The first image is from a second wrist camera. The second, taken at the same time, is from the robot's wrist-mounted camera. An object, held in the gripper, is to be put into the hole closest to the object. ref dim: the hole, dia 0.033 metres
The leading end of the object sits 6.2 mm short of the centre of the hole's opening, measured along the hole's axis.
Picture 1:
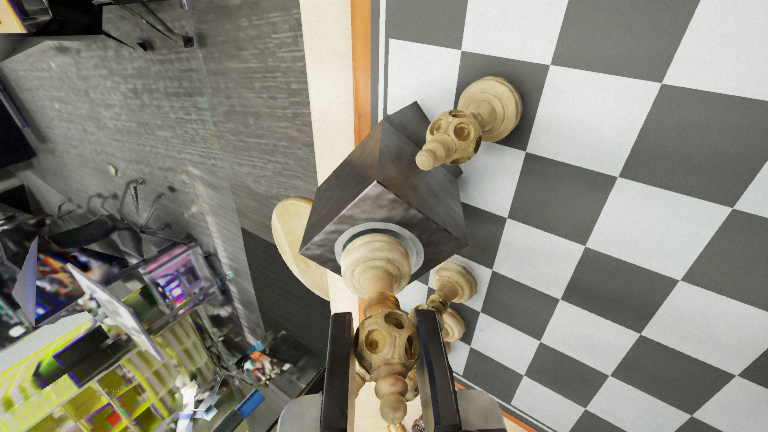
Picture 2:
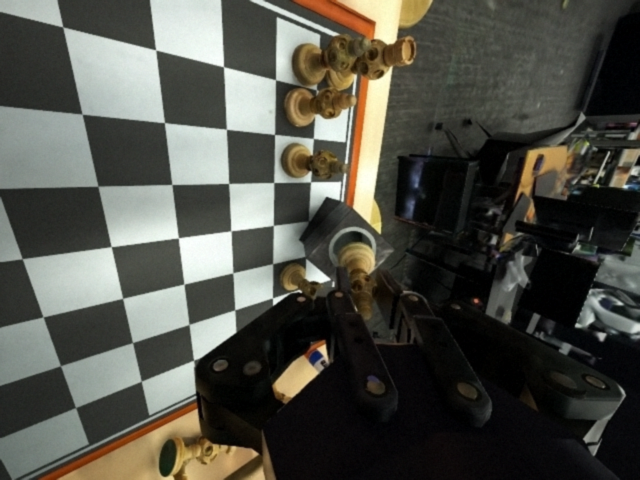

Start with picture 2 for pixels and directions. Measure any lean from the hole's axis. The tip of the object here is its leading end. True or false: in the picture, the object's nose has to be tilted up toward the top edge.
False
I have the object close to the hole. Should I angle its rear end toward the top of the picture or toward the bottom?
Top
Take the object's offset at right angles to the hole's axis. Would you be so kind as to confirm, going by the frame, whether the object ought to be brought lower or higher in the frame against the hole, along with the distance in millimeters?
Higher, 4 mm
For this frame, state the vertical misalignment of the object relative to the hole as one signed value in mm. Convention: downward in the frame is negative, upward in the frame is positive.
-4 mm
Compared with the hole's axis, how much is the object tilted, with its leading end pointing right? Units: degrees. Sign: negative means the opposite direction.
7.7
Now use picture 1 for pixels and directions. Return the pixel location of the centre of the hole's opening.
[379, 254]
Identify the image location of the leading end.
[375, 259]
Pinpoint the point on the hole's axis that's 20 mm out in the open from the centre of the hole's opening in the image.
[376, 291]
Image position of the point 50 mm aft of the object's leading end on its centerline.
[385, 360]
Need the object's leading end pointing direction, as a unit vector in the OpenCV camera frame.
[-0.09, -0.53, 0.84]
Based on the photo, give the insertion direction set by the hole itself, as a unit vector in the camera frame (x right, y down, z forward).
[0.04, -0.67, 0.74]
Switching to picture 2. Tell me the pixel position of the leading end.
[355, 257]
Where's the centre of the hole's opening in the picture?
[352, 250]
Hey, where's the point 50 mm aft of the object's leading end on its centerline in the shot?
[363, 295]
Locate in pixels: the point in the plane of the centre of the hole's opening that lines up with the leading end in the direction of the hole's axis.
[354, 255]
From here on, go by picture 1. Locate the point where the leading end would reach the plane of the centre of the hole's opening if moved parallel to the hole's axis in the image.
[375, 248]
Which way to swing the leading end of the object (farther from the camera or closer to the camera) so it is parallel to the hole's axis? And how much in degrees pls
closer, 9.9°
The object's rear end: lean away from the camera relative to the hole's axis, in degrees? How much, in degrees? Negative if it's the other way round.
-9.9
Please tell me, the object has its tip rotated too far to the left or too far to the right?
Too far to the left.
